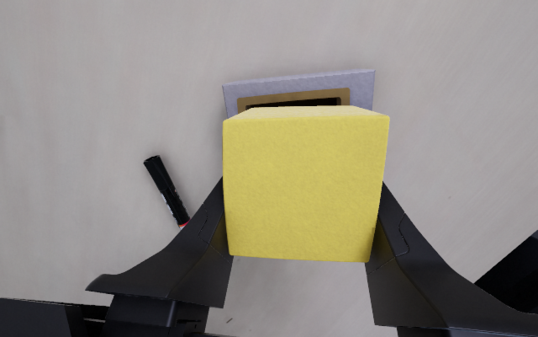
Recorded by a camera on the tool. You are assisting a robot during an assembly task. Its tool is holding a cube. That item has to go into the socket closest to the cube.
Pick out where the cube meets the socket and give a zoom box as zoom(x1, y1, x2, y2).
zoom(220, 30, 430, 240)
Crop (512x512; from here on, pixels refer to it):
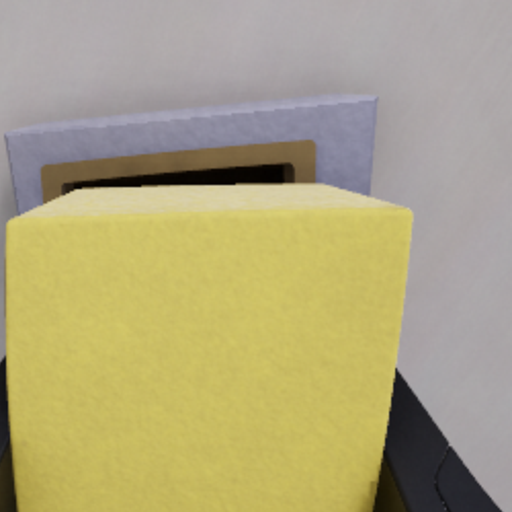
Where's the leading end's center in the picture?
(193, 307)
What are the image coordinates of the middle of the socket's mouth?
(178, 284)
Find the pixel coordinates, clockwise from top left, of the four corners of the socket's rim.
(56, 181), (296, 161), (289, 376), (83, 383)
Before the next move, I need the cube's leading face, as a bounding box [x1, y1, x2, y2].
[68, 182, 330, 417]
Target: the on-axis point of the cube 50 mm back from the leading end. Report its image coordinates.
(193, 387)
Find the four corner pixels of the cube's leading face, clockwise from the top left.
(68, 187), (330, 182), (308, 417), (81, 410)
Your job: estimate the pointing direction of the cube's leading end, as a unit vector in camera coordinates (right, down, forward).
[0.13, -0.33, 0.94]
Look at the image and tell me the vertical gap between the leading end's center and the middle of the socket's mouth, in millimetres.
16.7 mm
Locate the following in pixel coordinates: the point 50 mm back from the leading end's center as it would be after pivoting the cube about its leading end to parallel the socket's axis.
(196, 408)
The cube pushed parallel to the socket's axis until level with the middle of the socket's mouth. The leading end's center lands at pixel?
(192, 286)
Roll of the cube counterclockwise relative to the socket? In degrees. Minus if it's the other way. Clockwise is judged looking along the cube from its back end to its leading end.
-3
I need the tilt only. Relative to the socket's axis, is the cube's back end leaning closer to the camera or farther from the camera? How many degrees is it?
closer, 5 deg
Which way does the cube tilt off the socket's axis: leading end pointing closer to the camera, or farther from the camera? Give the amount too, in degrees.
farther, 5 deg
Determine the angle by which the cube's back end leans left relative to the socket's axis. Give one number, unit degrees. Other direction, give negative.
1
